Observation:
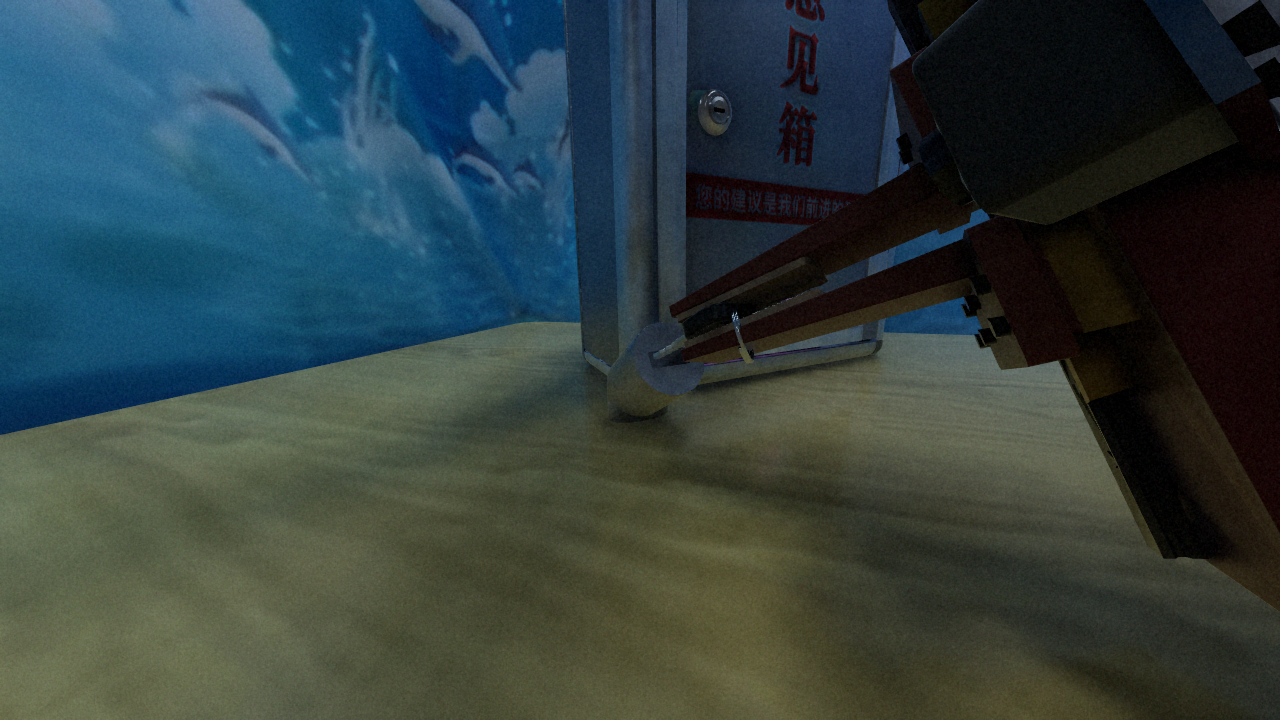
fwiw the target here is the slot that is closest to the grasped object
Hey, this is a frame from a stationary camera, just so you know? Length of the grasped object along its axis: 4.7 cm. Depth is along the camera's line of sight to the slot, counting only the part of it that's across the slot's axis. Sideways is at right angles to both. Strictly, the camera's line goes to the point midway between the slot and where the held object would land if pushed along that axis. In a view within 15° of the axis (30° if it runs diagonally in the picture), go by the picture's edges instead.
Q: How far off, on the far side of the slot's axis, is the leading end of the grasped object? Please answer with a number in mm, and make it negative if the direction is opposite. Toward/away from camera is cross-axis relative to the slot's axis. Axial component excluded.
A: -7
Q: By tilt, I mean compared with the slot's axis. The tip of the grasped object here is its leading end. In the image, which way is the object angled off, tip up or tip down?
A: Tip up
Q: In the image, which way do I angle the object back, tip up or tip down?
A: Tip down
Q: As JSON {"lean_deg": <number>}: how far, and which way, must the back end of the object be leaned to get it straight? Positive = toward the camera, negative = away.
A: {"lean_deg": 9}
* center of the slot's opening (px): (670, 357)
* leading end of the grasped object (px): (654, 357)
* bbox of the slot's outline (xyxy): [647, 346, 691, 368]
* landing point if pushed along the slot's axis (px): (651, 360)
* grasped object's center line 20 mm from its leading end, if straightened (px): (677, 336)
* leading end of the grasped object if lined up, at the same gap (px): (672, 355)
